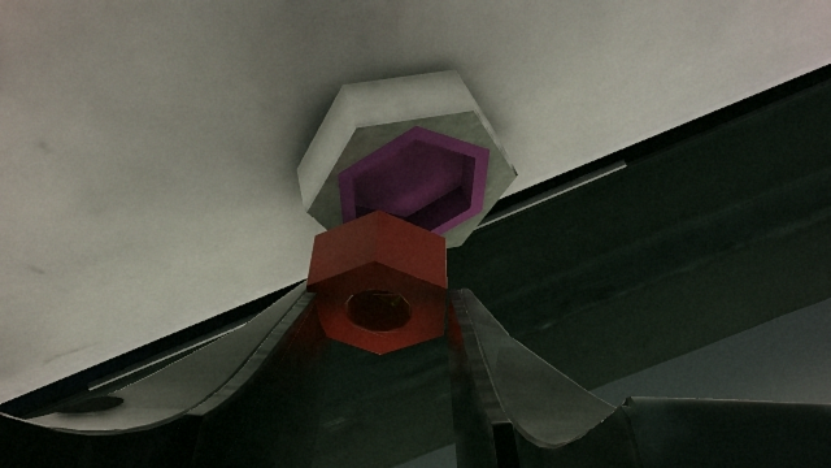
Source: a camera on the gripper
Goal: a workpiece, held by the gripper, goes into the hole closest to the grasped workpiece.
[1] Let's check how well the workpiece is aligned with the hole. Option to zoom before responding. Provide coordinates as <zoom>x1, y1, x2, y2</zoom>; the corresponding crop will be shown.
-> <zoom>220, 0, 650, 430</zoom>
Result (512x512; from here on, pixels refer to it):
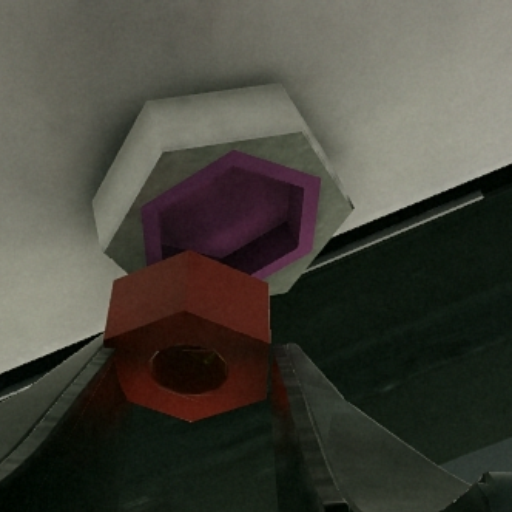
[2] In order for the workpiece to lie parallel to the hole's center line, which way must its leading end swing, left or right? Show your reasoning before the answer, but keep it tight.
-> Leading end at (192, 310)
10 mm back along its center line: (189, 353)
If it were straight, that would be at (204, 352)
The difference has a component of 14.1 px left
At about 5.63 px/mm, that's 14.1 / 5.63 = 2.5 mm
Its tail end leans asin(2.5 / 10) = 14° that way, so its leading end points right
Final answer: left
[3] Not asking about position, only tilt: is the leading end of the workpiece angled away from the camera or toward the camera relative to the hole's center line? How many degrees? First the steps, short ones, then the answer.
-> Leading end at (192, 310)
10 mm back along its center line: (189, 353)
If it were straight, that would be at (204, 352)
The difference has a component of 2.5 px toward the camera
At about 3.32 px/mm, that's 2.5 / 3.32 = 0.8 mm
Its tail end leans asin(0.8 / 10) = 5° that way, so its leading end points away from the camera
Final answer: away, 5°
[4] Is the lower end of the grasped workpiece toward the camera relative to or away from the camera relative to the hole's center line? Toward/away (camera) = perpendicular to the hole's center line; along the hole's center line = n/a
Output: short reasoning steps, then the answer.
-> Leading end at (192, 310), hole at (232, 230)
Gap along the axis ≈ 14.9 mm
Pushed straight in, it lands at (176, 254)
Its miss has a component of 5.9 px away from the camera
Scale that way ≈ 3.49 px/mm
Offset = 5.9 / 3.49 = 1.7 mm
Final answer: away
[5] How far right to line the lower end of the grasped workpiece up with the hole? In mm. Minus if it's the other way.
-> 11.9
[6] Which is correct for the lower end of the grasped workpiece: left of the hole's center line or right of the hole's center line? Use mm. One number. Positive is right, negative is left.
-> -11.9
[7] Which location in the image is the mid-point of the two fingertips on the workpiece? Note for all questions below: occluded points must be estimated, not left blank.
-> (191, 329)
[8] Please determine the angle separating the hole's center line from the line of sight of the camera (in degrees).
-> 46°
